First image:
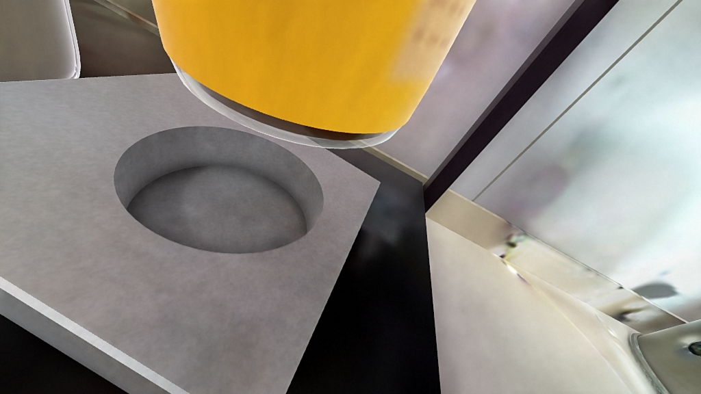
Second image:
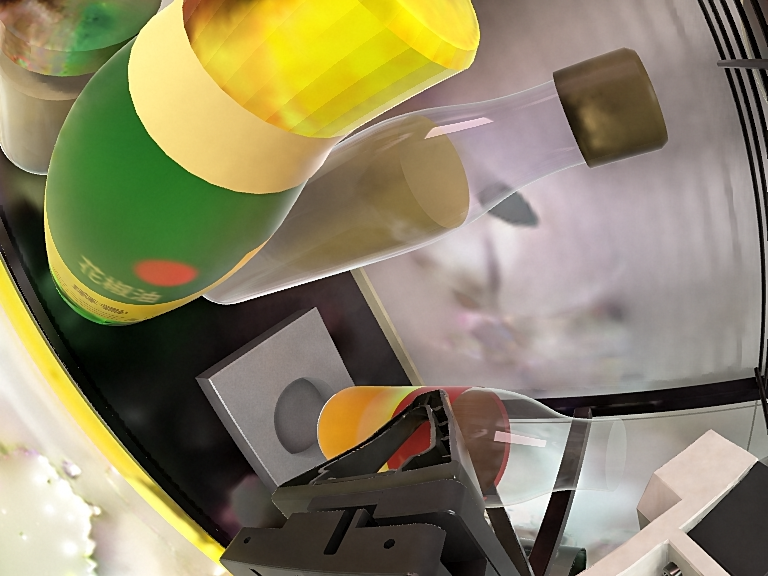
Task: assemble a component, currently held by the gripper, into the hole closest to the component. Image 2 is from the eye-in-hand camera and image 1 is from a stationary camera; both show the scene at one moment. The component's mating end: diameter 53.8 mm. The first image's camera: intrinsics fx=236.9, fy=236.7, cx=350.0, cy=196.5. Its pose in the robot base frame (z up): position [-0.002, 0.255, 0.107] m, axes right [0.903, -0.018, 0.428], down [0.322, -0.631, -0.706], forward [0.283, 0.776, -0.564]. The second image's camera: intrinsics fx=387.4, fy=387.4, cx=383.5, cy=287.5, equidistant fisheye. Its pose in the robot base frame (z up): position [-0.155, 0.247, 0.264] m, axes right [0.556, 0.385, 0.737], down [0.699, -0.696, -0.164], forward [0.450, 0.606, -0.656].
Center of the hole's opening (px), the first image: (239, 177)
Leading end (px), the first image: (302, 90)
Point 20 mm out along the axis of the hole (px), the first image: (252, 119)
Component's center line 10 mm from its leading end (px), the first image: (310, 45)
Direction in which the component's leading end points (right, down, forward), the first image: [-0.32, 0.68, 0.66]
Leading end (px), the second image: (351, 428)
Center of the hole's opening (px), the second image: (309, 417)
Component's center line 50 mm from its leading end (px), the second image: (407, 437)
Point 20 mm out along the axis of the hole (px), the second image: (328, 420)
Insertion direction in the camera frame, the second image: [-0.74, 0.16, 0.66]
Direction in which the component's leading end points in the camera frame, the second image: [-0.63, 0.18, 0.75]
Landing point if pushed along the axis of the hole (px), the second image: (319, 423)
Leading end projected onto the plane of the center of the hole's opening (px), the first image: (271, 185)

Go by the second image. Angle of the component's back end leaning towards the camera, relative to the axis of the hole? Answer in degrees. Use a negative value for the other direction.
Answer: +8

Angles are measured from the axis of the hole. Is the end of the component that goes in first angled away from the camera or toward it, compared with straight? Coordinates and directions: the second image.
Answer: away

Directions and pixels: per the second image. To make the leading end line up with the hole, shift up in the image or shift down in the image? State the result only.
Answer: Up

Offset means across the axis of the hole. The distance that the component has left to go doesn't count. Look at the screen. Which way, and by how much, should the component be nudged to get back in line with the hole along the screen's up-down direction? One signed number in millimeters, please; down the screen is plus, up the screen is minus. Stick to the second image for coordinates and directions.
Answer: -3.2 mm

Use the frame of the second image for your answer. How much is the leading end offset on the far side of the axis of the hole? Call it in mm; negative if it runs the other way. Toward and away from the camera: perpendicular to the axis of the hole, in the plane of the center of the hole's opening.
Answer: +8.9

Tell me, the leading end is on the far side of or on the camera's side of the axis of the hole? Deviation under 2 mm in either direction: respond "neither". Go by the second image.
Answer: Far side

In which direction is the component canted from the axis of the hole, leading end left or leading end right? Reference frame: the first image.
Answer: Right

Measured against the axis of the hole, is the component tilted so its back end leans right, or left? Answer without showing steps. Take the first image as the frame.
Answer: Left
